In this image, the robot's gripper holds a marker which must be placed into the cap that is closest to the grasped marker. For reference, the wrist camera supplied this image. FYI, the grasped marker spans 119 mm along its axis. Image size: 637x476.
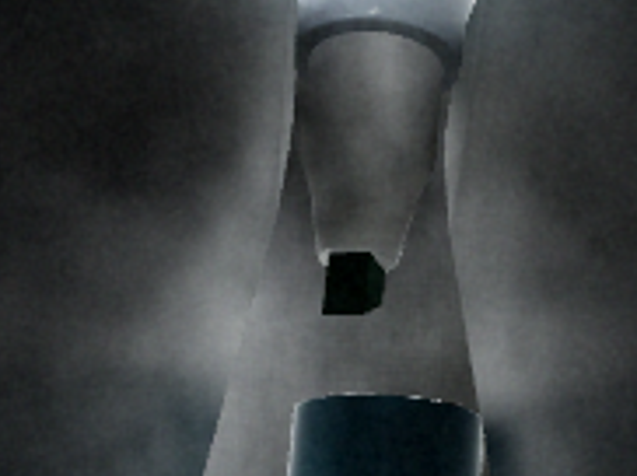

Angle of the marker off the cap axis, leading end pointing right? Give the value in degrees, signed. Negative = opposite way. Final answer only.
-1
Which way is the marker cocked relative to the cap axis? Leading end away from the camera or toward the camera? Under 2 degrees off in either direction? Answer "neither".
neither
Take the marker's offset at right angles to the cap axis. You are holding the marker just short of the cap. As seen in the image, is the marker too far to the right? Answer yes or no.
No
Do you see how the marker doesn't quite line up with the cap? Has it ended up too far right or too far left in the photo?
It's ended up too far left.
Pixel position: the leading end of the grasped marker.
(348, 320)
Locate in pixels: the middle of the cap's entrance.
(388, 414)
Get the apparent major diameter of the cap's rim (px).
167 px
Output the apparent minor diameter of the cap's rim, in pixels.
34 px
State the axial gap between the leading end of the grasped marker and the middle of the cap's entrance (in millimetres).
7.2 mm
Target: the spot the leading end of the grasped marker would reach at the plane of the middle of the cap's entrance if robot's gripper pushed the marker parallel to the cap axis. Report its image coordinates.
(341, 411)
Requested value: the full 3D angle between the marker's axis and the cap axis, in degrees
1 degree
